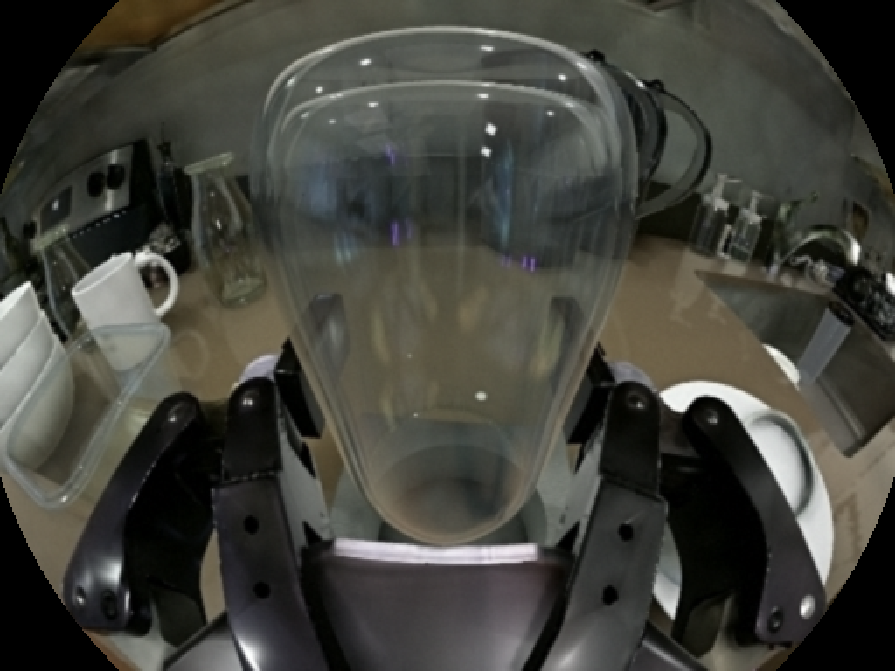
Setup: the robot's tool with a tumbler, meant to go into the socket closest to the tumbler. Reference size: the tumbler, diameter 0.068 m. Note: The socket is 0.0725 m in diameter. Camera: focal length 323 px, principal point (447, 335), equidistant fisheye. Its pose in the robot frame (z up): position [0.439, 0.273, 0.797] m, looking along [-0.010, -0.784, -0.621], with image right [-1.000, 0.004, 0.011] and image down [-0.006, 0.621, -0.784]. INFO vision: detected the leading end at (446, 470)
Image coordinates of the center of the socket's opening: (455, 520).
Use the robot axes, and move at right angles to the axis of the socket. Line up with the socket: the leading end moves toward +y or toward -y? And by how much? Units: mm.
18.3 mm +y

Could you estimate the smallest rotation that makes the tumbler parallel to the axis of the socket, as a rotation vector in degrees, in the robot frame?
[0, -1, 0]

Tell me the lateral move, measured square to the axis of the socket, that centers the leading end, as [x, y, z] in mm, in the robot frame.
[-3.6, 18.3, 0.0]

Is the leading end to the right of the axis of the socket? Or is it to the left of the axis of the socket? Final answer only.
left

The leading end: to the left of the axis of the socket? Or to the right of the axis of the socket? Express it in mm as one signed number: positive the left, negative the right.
+4.6

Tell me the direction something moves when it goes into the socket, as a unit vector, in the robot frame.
[0.00, 0.00, -1.00]

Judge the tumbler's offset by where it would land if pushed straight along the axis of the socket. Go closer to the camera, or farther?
Closer.
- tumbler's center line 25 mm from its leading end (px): (446, 435)
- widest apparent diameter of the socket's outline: 185 px
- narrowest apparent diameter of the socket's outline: 164 px
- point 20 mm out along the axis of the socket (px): (457, 501)
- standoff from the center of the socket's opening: 9.1 mm
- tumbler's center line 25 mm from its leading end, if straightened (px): (447, 435)
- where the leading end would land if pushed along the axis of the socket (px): (446, 479)
